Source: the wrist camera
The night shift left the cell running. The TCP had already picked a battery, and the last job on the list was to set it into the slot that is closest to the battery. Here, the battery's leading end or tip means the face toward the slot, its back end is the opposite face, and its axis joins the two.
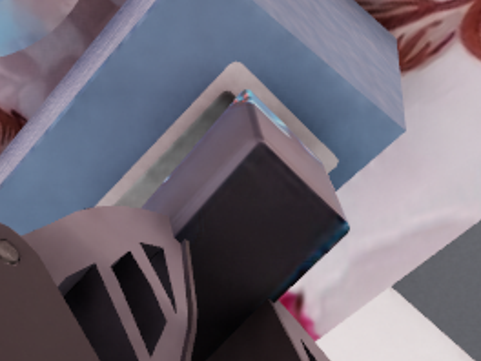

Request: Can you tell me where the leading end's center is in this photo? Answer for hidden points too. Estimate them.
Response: [202, 217]
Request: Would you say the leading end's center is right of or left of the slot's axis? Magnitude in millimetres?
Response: right, 3 mm
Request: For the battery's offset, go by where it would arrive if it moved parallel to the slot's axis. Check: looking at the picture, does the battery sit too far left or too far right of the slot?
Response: Too far right
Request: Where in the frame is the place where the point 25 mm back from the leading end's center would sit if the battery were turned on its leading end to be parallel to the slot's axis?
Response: [180, 315]
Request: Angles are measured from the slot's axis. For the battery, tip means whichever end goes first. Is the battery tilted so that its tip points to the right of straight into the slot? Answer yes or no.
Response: no
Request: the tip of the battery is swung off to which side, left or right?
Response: left
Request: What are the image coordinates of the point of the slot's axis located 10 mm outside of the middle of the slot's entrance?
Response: [179, 242]
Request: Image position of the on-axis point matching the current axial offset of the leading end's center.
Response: [180, 240]
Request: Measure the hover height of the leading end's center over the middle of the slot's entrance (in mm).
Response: 9 mm
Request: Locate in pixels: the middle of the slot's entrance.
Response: [187, 209]
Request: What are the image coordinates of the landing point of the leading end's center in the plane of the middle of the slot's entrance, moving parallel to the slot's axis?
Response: [208, 187]
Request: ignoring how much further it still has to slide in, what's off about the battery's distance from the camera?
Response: it's too close
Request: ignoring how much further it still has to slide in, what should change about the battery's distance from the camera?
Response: make it farther
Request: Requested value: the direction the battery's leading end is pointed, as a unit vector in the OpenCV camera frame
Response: [-0.02, -0.42, 0.91]
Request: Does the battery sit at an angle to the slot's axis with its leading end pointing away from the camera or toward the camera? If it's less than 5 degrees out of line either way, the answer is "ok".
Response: away
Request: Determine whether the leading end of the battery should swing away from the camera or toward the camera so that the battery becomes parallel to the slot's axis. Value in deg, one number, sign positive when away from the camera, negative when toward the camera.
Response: -12
